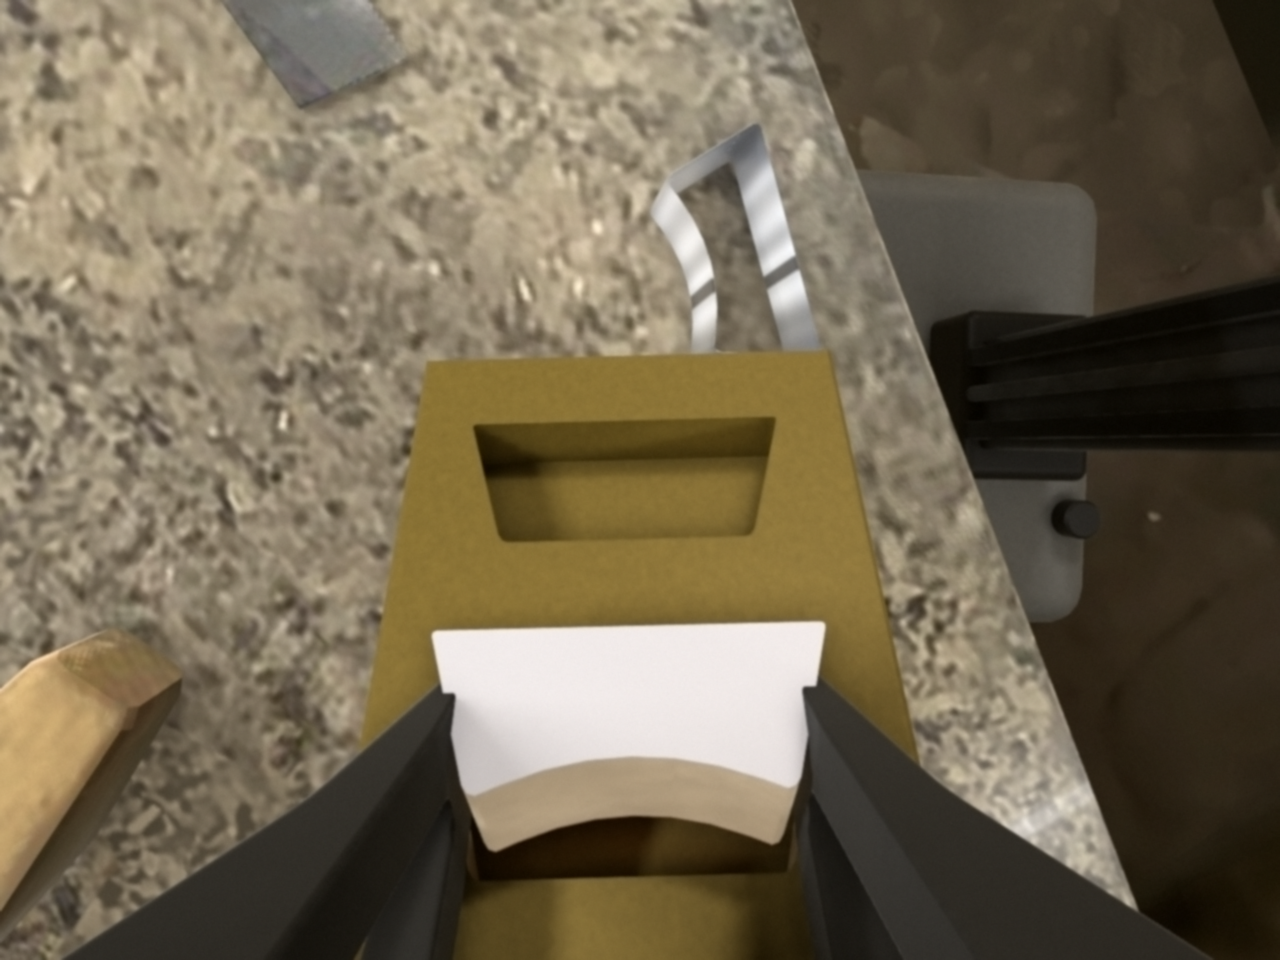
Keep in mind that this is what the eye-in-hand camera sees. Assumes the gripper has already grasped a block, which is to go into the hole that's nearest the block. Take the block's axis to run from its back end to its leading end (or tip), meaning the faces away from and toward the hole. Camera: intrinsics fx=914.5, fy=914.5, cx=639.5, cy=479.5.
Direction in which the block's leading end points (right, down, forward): [0.01, 0.65, 0.76]
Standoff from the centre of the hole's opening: 0.9 mm
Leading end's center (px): (632, 767)
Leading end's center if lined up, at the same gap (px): (630, 773)
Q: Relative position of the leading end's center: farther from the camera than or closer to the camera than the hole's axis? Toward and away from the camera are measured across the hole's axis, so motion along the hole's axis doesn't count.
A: Farther
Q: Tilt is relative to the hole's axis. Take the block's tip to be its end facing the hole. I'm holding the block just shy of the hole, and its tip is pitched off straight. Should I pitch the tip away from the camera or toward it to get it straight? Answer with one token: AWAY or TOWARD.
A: AWAY
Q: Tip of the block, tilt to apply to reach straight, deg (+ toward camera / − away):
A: -2.0°
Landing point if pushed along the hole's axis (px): (632, 770)
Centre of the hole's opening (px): (630, 776)
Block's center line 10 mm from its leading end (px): (631, 733)
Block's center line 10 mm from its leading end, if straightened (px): (630, 736)
